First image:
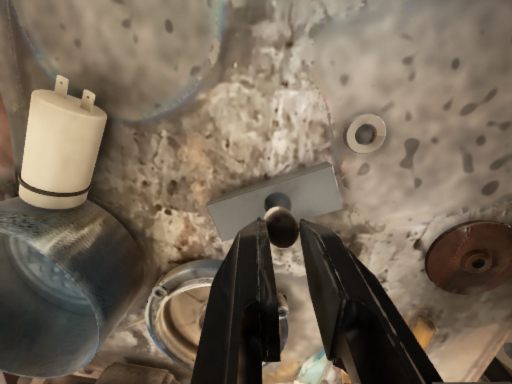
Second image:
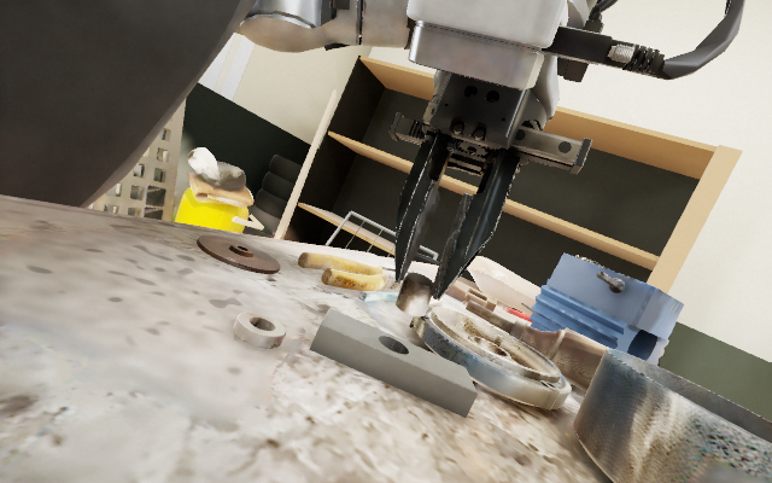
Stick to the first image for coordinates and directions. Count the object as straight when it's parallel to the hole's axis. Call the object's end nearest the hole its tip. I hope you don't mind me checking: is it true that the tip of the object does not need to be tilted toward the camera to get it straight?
No
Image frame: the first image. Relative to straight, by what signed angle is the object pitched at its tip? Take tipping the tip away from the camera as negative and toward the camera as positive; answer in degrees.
-10°
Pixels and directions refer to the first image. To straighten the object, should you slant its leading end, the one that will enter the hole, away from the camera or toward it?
toward
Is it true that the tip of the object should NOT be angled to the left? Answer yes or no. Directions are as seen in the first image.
yes
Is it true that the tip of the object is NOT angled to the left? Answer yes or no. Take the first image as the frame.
no
